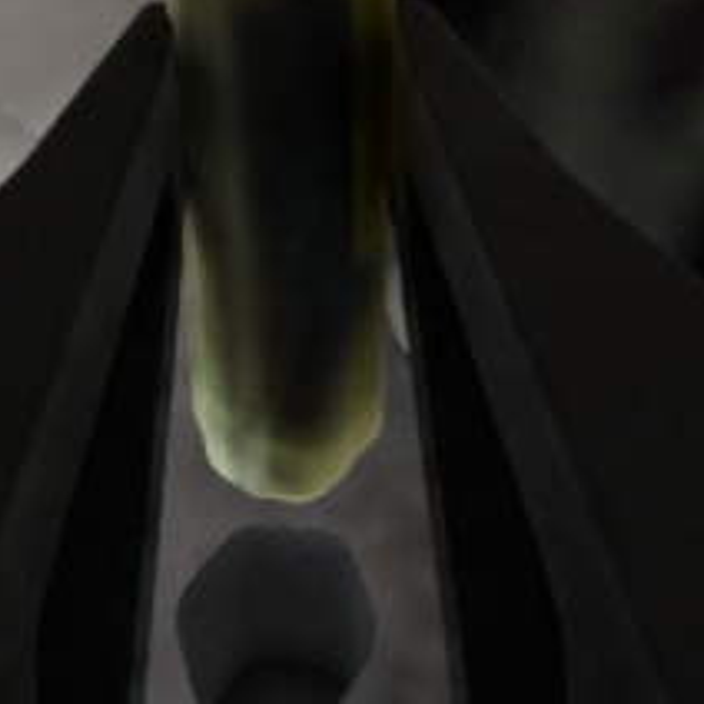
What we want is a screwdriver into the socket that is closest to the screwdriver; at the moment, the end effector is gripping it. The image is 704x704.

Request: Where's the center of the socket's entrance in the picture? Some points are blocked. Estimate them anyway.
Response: (275, 620)

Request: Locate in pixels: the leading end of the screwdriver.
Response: (288, 447)

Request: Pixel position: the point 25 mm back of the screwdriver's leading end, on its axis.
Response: (284, 276)

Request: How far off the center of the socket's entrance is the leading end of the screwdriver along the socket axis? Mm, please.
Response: 31.6 mm

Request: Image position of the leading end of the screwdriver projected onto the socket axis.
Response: (267, 462)

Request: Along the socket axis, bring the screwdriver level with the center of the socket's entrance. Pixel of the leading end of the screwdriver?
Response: (294, 606)

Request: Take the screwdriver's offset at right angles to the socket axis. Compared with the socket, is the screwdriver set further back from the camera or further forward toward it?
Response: Further back

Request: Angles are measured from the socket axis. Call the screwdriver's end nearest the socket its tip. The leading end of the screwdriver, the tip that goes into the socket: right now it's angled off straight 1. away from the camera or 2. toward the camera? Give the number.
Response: 2

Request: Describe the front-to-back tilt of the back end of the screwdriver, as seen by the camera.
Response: Leaning away from the camera

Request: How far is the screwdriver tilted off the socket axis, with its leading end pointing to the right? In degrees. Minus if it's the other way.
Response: -1

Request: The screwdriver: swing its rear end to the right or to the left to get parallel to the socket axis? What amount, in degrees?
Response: 1 degree left

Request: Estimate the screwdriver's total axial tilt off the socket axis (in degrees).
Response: 4
